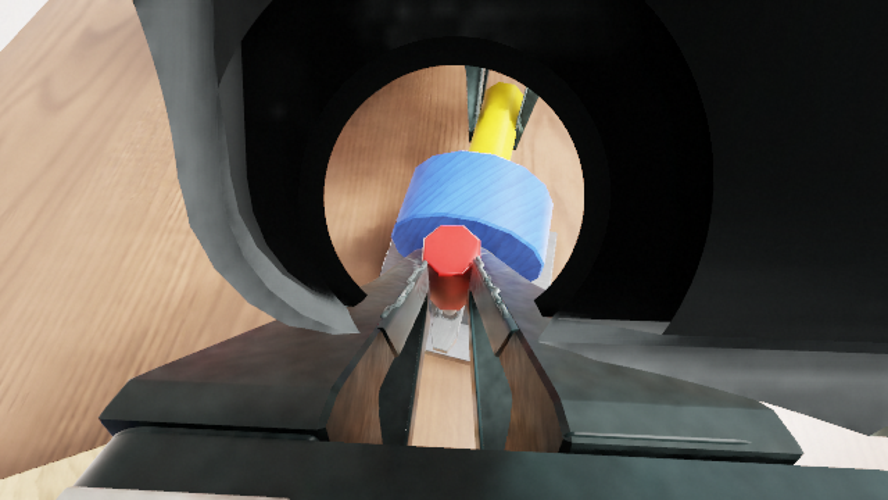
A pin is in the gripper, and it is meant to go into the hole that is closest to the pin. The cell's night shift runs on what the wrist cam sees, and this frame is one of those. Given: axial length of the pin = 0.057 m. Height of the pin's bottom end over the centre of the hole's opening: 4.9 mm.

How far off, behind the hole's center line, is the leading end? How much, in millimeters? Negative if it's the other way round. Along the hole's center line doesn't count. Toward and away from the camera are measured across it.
-3
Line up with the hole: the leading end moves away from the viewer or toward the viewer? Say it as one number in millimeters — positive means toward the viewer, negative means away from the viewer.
-3
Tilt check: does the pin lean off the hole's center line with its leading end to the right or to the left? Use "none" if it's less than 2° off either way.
none
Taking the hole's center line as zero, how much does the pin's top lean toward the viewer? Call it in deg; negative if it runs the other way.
0
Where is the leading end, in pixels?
(449, 312)
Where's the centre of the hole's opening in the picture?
(449, 309)
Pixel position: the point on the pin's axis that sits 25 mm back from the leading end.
(450, 291)
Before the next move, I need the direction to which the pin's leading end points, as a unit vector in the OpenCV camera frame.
[0.00, 0.45, 0.89]
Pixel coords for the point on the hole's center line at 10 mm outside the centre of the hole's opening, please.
(450, 302)
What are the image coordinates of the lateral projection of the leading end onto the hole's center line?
(449, 306)
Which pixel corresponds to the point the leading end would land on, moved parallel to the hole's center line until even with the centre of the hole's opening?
(449, 316)
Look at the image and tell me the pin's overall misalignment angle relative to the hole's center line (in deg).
1°
